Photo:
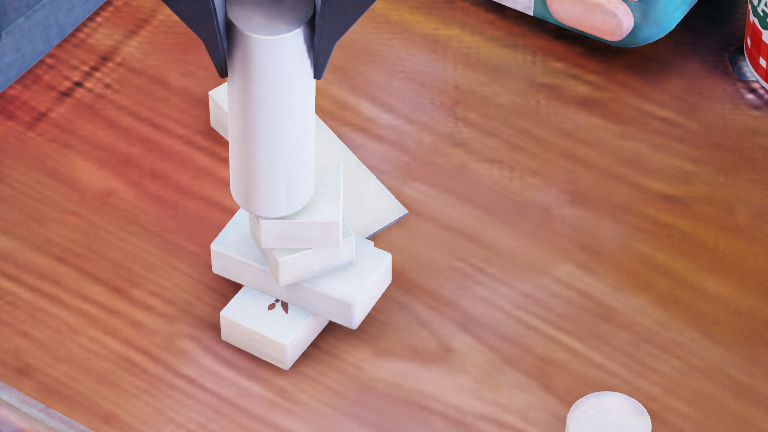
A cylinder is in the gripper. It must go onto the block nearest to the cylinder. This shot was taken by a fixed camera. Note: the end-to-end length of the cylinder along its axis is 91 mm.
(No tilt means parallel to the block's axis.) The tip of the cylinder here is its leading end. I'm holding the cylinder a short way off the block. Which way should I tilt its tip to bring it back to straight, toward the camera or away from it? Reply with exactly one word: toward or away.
toward

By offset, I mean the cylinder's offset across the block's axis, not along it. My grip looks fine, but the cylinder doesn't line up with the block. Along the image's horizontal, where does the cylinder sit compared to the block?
To the left of it.

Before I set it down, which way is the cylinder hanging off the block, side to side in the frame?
Left
